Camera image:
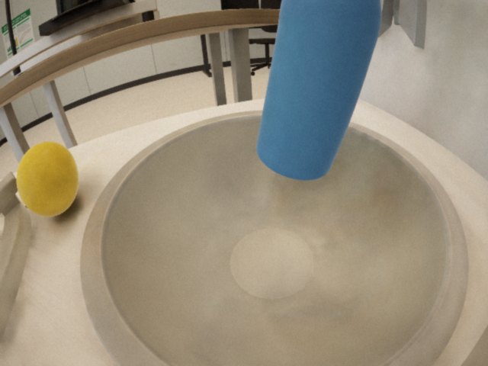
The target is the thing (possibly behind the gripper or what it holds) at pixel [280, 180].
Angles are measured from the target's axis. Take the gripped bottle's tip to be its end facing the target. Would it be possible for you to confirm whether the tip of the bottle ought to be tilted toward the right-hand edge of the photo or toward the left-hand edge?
It ought to be tilted toward the right-hand edge.

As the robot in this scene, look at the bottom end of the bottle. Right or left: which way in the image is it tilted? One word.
left

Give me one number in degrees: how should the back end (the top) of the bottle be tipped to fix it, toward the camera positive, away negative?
-2.9°

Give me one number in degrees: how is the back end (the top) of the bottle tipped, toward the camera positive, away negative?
+2.9°

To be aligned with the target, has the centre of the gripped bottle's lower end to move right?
no

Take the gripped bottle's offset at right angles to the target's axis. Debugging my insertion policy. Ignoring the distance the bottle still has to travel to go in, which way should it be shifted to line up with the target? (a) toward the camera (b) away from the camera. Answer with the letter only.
a

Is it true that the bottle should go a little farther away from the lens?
No

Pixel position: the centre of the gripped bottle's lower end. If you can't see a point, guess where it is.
(293, 155)

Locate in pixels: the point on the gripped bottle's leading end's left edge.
(256, 147)

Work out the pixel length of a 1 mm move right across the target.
2.6

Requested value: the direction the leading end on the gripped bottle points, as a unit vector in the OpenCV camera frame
[-0.11, 0.71, 0.69]

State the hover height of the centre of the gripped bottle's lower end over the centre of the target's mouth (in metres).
0.0038 m

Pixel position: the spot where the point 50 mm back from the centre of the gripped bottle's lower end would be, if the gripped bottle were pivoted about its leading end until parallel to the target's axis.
(297, 28)

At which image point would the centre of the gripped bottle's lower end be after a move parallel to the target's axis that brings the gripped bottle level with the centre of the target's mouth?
(293, 162)
